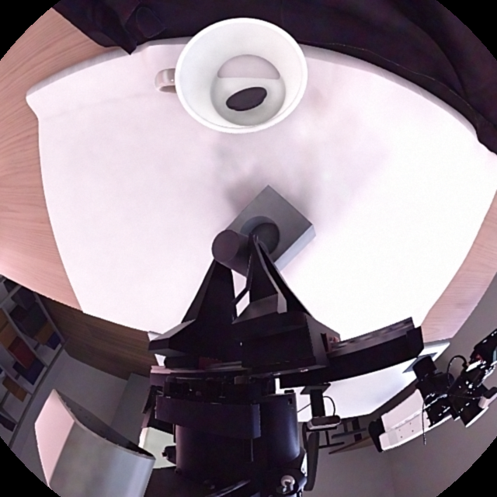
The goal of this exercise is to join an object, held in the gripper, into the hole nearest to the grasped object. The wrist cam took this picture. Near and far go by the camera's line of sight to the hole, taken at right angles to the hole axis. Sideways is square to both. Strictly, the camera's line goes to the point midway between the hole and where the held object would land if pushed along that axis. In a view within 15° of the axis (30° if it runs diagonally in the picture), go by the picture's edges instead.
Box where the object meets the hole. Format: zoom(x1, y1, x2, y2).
zoom(180, 170, 330, 320)
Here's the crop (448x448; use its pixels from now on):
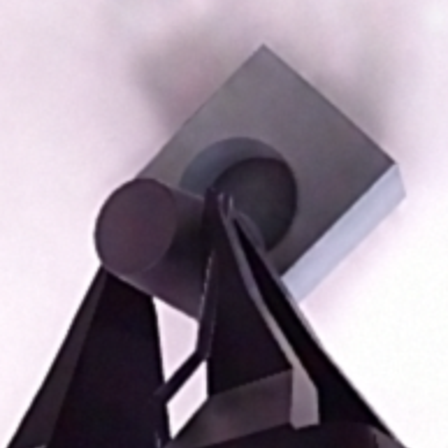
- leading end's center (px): (212, 263)
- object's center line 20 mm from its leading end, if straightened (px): (182, 255)
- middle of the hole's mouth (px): (234, 199)
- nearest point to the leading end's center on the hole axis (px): (227, 195)
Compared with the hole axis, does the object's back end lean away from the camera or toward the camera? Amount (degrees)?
11 degrees away
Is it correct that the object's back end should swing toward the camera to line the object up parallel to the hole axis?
yes
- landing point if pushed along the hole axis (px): (220, 266)
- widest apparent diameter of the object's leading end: 116 px
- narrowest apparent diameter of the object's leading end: 98 px
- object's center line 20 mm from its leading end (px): (170, 243)
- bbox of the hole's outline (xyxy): [175, 137, 297, 263]
